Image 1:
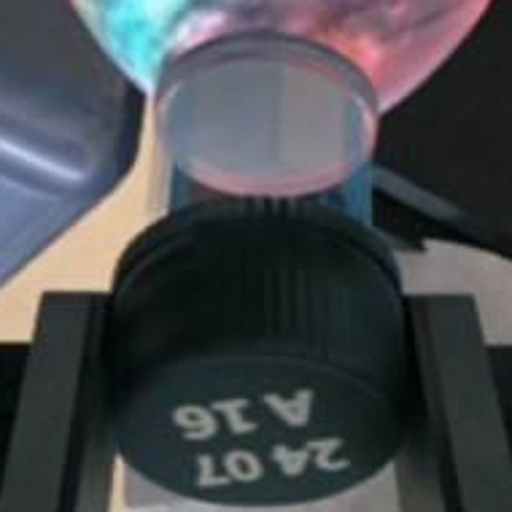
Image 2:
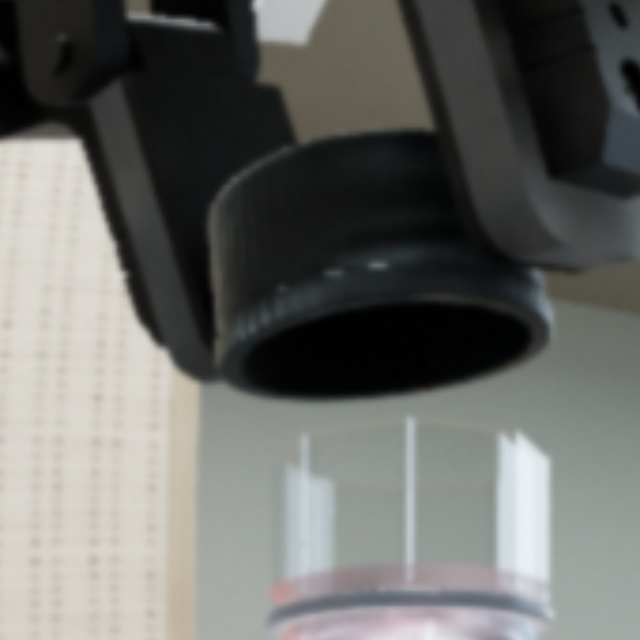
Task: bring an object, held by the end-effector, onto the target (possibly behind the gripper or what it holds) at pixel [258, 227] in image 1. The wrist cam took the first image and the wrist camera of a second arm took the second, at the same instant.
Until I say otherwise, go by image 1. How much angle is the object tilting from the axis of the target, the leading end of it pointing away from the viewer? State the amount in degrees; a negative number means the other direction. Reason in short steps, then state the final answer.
Leading end at (256, 290)
10 mm back along its center line: (257, 367)
If it were straight, that would be at (251, 372)
The difference has a component of 5.2 px toward the viewer
At about 4.65 px/mm, that's 5.2 / 4.65 = 1.1 mm
Its rear end leans asin(1.1 / 10) = 6° that way, so its leading end points away from the viewer
Final answer: 6
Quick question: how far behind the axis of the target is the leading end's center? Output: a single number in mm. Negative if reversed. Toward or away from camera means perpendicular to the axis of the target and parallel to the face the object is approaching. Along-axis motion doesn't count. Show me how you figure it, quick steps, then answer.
Image 1: leading end at (256, 290), target at (258, 227)
Image 2: leading end at (386, 353), target at (409, 457)
Let g be the gap along the axis, d the offset away from image 1's camera, and s the offset to the right in image 1
s ≈ 0.2 mm
In image 1 it looks 6.8 mm out along the axis: 0.83 g + 0.57 d = 6.8
In image 2 it looks 10.8 mm out along the axis: 0.96 g - 0.22 d - 0.19 s = 10.8
Solving: g = 10.5 mm, d = -3.4 mm
Final answer: -3.4
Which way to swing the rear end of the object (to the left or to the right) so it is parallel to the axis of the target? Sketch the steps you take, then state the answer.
Leading end at (256, 290)
10 mm back along its center line: (257, 367)
If it were straight, that would be at (251, 372)
The difference has a component of 5.5 px to the right
At about 9.72 px/mm, that's 5.5 / 9.72 = 0.6 mm
Its rear end leans asin(0.6 / 10) = 3° that way, so its leading end points to the left
Final answer: left
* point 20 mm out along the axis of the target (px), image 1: (248, 383)
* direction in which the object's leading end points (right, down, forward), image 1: [0.00, -0.78, 0.63]
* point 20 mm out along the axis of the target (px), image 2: (413, 281)
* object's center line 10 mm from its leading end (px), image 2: (375, 266)
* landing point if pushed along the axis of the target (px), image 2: (384, 450)
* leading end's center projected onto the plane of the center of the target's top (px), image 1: (261, 210)
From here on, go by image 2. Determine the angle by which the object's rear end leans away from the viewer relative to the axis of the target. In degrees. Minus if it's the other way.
-3
